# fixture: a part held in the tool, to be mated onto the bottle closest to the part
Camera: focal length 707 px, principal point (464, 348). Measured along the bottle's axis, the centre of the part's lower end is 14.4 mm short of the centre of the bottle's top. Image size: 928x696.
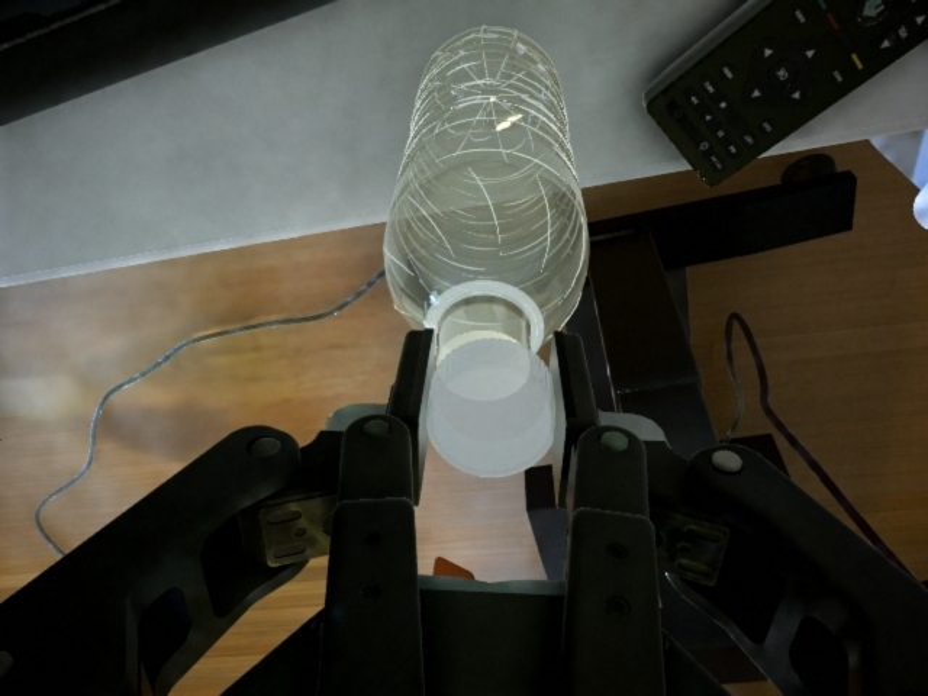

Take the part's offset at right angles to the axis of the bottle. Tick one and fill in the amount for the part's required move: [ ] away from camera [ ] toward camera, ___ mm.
Away from camera, 4 mm
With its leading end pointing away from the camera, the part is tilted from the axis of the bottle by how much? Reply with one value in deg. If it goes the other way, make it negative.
15
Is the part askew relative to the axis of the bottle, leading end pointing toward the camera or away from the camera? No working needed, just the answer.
away
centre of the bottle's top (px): (483, 367)
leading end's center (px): (491, 394)
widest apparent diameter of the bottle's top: 95 px
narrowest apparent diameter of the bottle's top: 71 px
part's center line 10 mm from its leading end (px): (491, 416)
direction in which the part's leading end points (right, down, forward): [0.04, -0.42, 0.91]
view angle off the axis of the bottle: 42°
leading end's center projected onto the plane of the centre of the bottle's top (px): (492, 354)
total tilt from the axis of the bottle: 15°
